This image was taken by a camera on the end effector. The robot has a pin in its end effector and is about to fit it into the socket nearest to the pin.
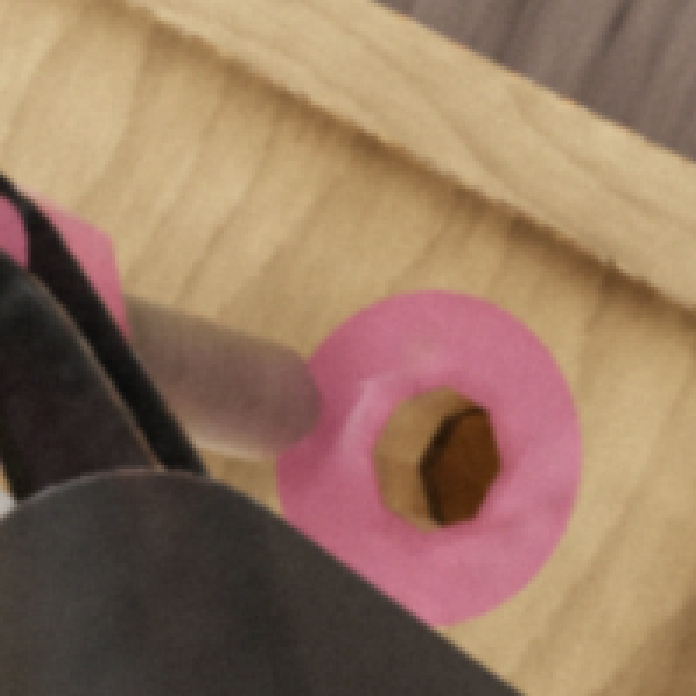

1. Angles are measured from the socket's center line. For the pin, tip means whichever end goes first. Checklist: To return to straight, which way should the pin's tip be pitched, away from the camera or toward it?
The tip should be pitched 3.9° away from the camera.

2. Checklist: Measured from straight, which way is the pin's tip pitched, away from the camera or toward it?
The tip is pitched 3.9° toward the camera.

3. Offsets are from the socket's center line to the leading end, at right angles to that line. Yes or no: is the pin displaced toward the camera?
No

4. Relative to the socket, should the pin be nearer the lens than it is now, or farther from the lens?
Nearer
